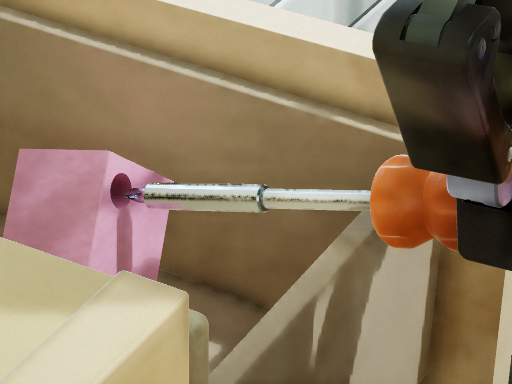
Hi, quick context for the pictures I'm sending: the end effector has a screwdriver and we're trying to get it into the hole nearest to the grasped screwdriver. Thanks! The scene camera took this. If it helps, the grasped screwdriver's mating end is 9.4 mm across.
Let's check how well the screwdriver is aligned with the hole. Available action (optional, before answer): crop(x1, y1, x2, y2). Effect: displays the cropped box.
crop(70, 140, 190, 260)
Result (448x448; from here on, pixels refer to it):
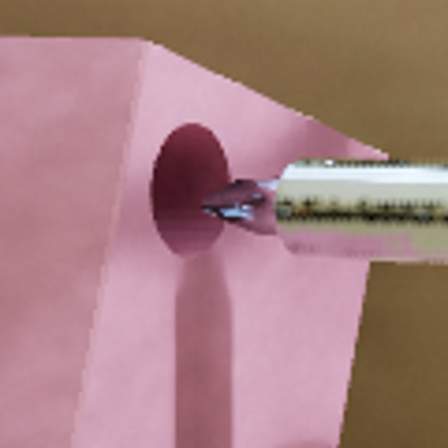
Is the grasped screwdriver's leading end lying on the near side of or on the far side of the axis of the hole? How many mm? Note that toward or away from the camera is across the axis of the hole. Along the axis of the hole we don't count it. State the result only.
far side, 1.7 mm
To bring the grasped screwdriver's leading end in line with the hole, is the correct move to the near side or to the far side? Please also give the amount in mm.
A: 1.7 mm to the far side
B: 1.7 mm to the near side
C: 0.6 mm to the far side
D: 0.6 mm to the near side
B
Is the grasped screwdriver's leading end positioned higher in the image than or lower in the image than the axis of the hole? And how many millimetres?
lower, 1.4 mm
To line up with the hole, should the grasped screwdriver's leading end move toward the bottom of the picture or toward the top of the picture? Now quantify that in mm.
up, 1.4 mm
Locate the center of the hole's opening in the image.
[190, 190]
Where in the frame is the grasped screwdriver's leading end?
[203, 205]
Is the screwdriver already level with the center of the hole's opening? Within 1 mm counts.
yes
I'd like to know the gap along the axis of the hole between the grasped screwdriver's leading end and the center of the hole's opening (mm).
0.3 mm
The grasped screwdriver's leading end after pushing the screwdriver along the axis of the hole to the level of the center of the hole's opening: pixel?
[201, 205]
